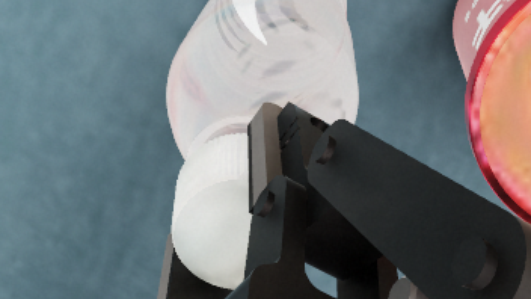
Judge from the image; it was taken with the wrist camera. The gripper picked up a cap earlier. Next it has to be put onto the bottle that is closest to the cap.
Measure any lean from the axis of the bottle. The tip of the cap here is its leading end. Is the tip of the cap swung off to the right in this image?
No.
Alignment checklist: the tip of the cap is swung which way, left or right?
left
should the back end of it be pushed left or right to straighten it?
left
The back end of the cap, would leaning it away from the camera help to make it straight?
No
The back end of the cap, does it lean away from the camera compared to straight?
Yes
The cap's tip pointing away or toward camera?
toward
